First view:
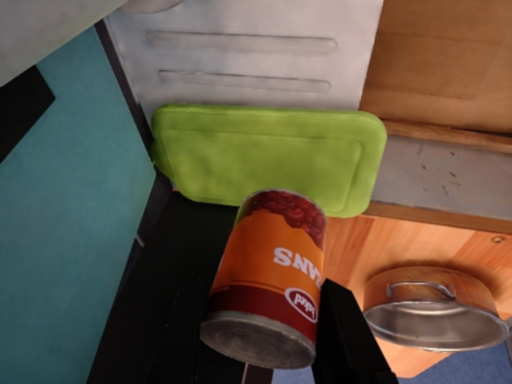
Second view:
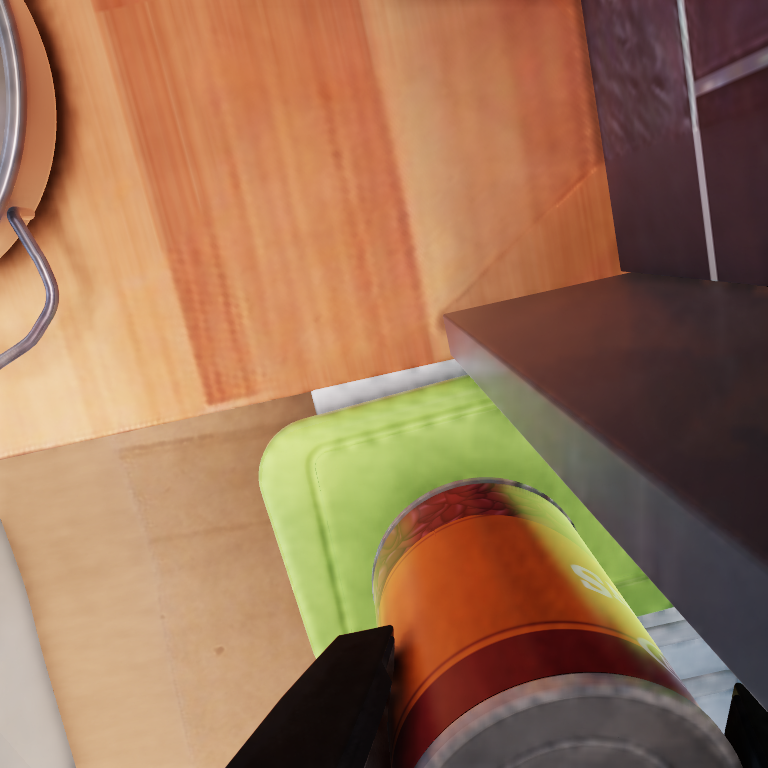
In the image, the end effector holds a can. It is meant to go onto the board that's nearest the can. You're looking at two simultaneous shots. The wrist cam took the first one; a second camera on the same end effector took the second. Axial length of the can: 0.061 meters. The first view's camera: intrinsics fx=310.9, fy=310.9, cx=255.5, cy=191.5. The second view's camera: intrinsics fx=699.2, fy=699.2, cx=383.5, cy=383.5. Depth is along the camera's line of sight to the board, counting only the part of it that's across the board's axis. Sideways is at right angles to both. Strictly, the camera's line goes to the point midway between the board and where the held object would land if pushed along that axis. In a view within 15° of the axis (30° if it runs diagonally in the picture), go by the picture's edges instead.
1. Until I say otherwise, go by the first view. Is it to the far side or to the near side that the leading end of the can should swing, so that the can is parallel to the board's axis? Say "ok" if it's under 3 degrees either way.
Near side
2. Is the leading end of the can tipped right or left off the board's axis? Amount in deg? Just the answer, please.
1 degree right
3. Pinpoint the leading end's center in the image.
(281, 219)
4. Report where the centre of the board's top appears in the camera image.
(255, 171)
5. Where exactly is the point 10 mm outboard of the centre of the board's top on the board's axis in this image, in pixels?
(251, 184)
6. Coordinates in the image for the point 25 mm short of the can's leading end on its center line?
(272, 262)
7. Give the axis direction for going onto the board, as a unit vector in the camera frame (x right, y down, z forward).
[0.21, -0.75, 0.63]
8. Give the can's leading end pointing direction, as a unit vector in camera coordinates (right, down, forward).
[0.22, -0.70, 0.68]
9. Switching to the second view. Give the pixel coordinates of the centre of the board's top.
(537, 509)
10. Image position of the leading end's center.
(478, 575)
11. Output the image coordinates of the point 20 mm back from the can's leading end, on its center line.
(500, 634)
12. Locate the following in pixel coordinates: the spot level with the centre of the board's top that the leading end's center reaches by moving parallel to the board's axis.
(458, 521)
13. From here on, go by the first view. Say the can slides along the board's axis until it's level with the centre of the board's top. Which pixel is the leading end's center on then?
(290, 177)
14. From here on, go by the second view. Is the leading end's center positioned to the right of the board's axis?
No
